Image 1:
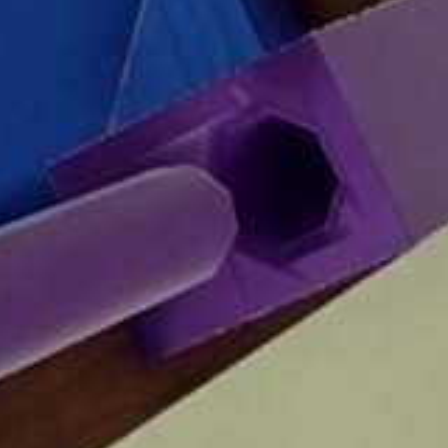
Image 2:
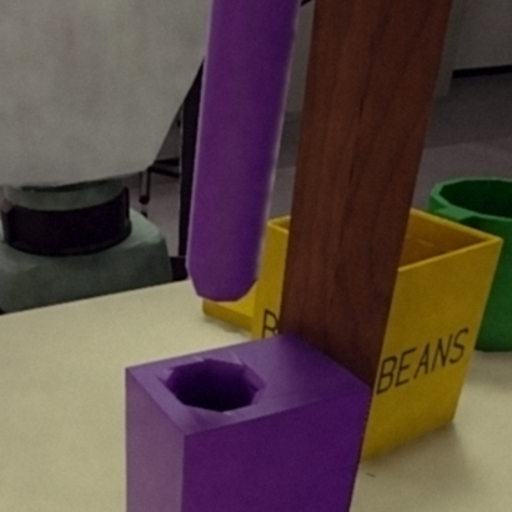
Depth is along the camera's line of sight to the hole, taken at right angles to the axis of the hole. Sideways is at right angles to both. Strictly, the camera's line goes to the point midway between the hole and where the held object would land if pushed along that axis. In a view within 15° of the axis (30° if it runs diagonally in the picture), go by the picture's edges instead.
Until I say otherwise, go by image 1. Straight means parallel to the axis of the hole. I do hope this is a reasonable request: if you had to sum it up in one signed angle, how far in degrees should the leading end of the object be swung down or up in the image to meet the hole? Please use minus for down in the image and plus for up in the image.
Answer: +2°

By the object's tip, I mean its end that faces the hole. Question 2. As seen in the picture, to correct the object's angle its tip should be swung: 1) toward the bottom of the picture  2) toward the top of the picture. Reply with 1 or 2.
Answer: 2

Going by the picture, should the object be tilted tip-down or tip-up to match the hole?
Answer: tip-up

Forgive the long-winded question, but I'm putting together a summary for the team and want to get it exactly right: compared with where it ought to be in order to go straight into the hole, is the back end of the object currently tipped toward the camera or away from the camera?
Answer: Away
